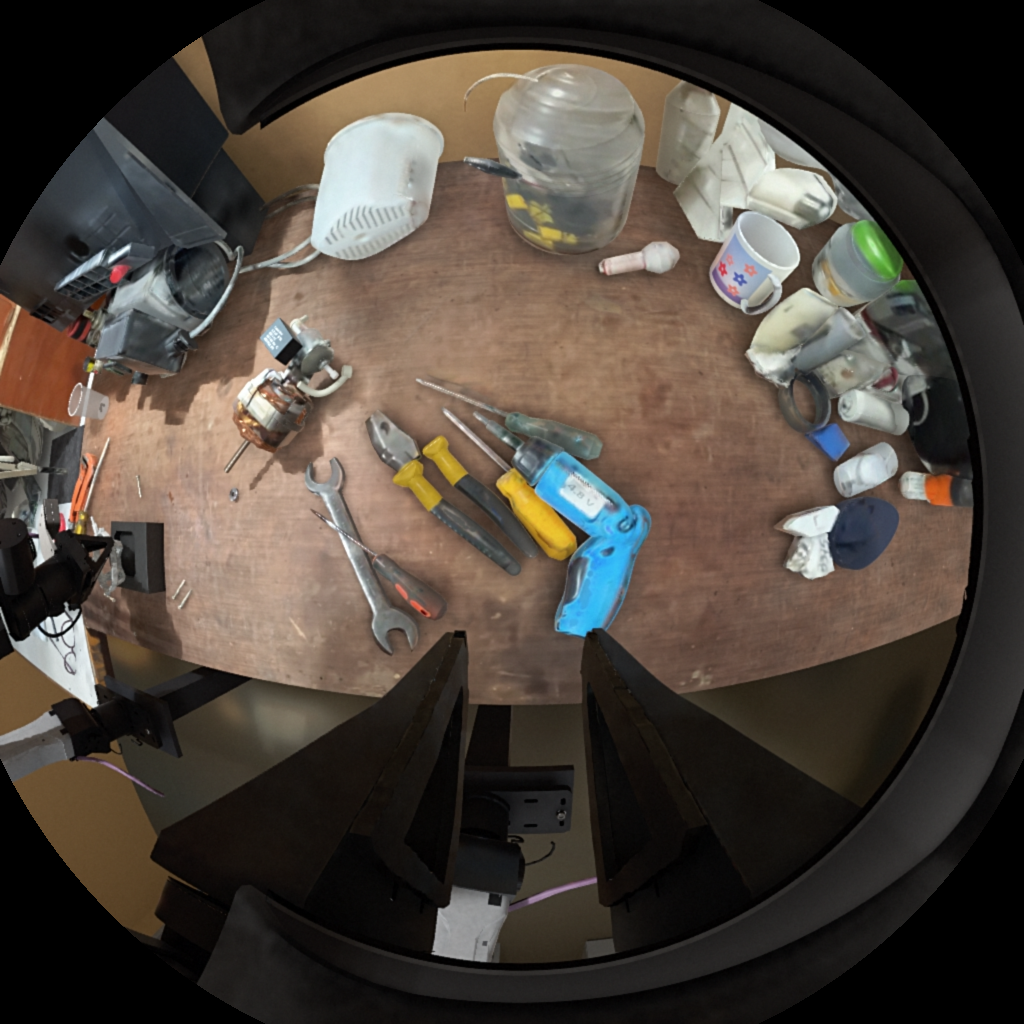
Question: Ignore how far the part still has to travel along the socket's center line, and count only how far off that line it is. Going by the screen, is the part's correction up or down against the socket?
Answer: The correction is up on the screen.
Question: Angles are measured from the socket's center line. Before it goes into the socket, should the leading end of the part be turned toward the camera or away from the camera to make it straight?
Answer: away
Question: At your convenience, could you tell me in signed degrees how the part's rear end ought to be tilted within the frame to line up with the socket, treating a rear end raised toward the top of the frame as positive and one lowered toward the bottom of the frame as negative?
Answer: +3°
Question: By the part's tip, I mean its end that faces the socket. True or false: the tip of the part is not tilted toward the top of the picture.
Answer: False
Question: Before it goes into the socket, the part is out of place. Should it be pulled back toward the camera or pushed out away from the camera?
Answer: Pulled back
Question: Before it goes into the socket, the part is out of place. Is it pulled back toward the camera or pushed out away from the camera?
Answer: Pushed out
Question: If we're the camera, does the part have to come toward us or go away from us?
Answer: toward us
